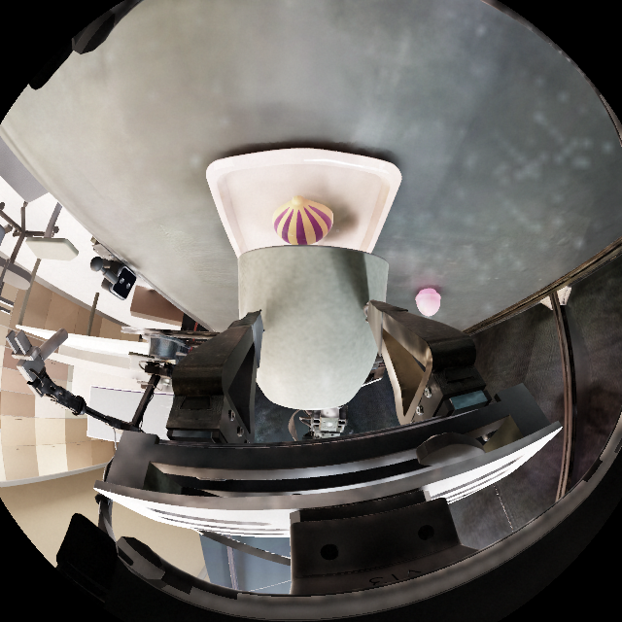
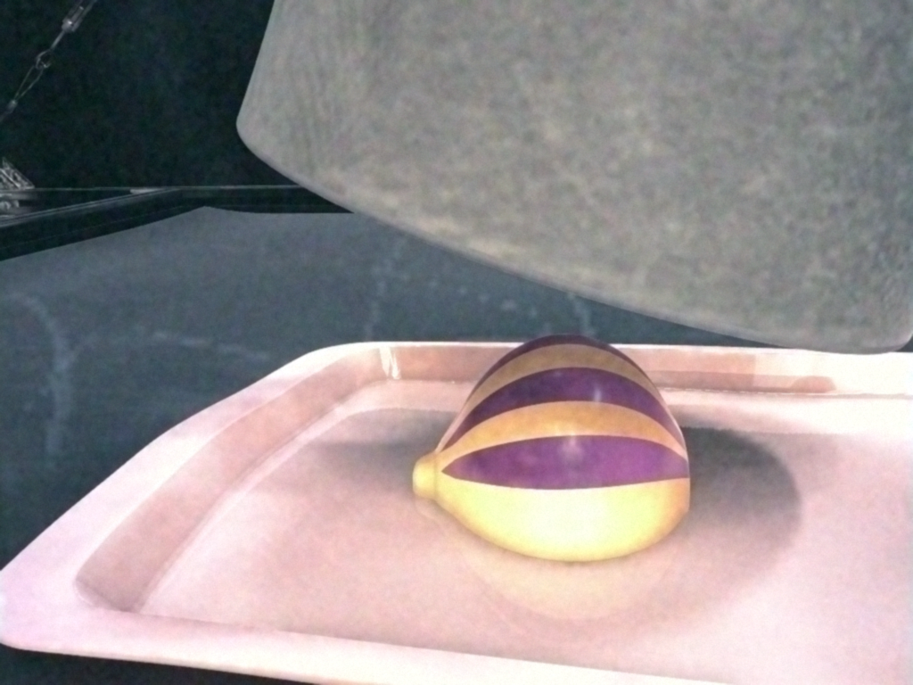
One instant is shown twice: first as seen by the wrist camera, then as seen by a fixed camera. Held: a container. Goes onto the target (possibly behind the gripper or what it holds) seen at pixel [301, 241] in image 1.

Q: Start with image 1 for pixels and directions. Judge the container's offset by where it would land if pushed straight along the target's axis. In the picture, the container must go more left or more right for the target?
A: More left

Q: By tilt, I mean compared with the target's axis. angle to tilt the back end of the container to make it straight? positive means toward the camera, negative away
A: +19°

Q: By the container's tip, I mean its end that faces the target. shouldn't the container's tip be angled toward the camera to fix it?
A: no

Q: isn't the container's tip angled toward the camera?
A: yes
